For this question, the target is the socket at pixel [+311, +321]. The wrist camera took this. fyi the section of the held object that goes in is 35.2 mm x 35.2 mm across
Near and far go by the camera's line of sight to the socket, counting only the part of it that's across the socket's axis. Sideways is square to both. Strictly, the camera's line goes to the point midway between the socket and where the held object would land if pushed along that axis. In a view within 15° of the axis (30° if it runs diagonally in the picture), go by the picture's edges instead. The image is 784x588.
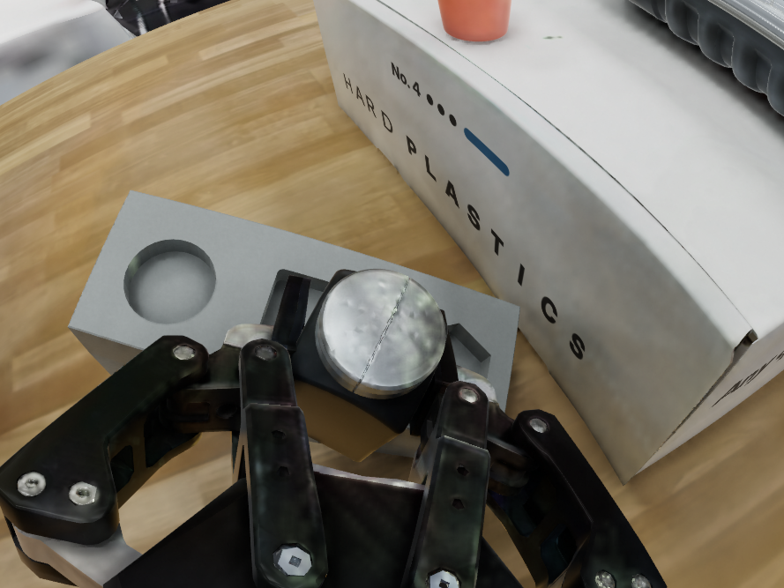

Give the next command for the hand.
Roll the held object 11 degrees counterclockwise, as seen from its back end. Shift the held object 20 mm left and 25 mm away from the camera. Then push it straight in.
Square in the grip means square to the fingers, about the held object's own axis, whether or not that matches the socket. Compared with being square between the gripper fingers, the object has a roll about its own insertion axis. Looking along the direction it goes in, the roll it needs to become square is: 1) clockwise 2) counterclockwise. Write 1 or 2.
2
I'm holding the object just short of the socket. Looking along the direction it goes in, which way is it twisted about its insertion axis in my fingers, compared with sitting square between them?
Clockwise
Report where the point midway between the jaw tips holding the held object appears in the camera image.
(360, 315)
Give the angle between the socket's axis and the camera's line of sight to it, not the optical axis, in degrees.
22 degrees
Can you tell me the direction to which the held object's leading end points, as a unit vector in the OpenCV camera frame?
[-0.09, 0.29, 0.95]
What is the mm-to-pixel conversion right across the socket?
2.7
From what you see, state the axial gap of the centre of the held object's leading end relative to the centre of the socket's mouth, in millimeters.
9 mm
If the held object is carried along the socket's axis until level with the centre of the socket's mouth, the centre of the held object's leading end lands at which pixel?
(332, 402)
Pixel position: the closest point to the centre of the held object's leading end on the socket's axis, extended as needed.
(314, 312)
